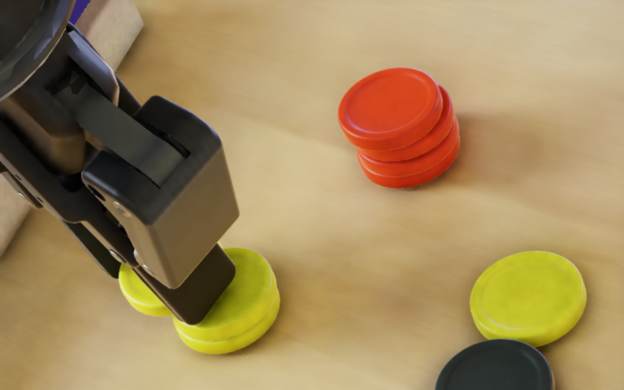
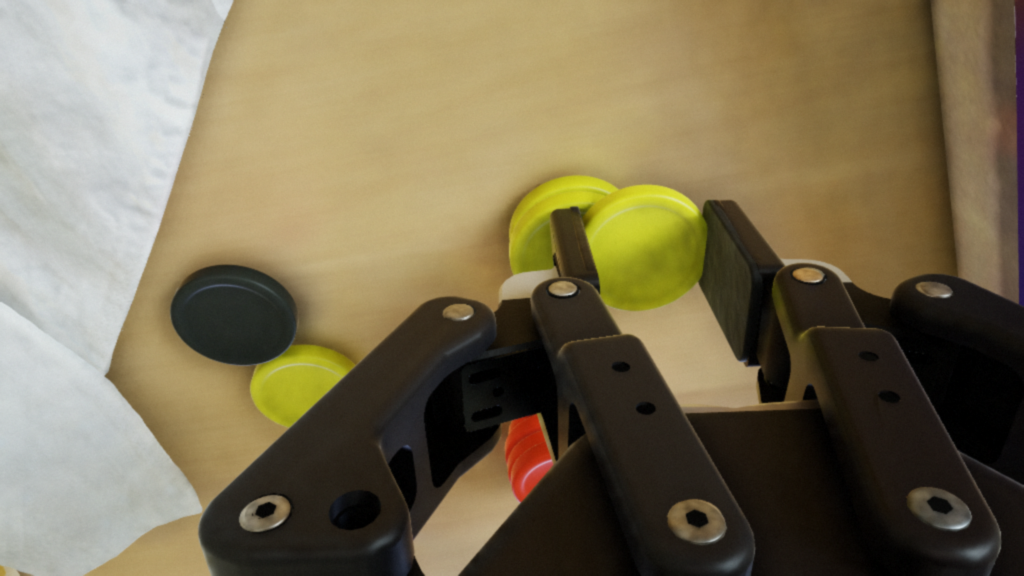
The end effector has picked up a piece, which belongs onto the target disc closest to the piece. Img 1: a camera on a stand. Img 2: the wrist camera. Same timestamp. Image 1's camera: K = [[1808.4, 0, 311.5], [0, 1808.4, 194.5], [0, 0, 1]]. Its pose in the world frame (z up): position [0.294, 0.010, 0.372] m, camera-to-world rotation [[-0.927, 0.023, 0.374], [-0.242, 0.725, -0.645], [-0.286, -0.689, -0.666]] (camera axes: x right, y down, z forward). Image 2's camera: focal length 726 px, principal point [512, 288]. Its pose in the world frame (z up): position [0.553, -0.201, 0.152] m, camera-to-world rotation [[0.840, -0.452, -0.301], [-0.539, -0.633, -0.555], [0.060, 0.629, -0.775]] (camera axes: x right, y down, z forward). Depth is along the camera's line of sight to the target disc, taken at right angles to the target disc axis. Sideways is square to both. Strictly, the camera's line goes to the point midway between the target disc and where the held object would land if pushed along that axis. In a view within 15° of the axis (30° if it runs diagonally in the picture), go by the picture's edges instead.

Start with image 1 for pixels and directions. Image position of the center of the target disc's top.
[219, 286]
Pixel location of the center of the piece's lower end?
[175, 273]
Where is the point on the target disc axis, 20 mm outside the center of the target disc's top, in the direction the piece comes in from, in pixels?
[196, 240]
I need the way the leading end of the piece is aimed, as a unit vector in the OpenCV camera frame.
[0.33, 0.61, 0.72]
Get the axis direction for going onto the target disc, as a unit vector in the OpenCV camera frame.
[0.29, 0.69, 0.67]
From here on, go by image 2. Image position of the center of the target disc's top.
[575, 258]
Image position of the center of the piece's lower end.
[638, 244]
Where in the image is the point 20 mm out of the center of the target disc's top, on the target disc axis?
[587, 312]
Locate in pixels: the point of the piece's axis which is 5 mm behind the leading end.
[642, 255]
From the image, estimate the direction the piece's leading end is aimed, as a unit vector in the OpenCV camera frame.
[-0.02, -0.55, 0.84]
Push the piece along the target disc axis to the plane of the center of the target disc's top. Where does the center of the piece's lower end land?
[637, 240]
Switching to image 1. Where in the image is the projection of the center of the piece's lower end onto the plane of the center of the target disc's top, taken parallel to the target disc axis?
[177, 277]
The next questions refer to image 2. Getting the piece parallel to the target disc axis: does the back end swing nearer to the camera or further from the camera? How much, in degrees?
further, 6°
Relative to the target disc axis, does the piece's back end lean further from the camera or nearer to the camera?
nearer
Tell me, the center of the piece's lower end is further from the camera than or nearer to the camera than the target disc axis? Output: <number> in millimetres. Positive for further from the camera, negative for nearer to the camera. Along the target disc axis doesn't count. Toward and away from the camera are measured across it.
0
